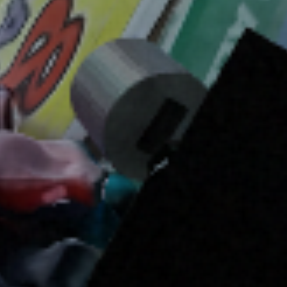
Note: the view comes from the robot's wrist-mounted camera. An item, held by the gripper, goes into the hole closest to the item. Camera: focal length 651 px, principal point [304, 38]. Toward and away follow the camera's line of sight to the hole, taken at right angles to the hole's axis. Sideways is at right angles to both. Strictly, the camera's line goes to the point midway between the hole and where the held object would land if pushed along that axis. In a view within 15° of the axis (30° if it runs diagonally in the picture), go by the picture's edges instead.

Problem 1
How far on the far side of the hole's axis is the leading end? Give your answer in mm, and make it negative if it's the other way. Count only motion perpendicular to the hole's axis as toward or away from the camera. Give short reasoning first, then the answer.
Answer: Leading end at [162, 157], hole at [162, 127]
Gap along the axis ≈ 3.5 mm
Pushed straight in, it lands at [157, 152]
Its miss has a component of 15.2 px to the far side
Scale that way ≈ 2.61 px/mm
Offset = 15.2 / 2.61 = 5.8 mm
So: 5.8

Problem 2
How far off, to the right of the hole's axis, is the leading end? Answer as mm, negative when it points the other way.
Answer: -6.2

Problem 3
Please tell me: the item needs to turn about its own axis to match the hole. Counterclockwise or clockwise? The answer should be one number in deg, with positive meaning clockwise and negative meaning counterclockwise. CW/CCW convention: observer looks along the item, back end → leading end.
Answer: 3

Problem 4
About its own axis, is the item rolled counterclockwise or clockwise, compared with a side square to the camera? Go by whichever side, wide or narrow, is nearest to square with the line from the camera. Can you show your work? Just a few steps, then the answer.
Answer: Across its leading end, its midline runs from [154, 170] to [170, 144]
Square to the camera, that would run from [150, 167] to [174, 146]
So it's rolled about 23° counterclockwise
So: counterclockwise
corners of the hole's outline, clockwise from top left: [167, 96], [190, 108], [157, 158], [133, 147]
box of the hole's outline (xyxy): [133, 96, 190, 158]
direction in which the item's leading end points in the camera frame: [-0.56, -0.31, 0.77]
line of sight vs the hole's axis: 34 degrees
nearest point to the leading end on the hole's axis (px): [167, 132]
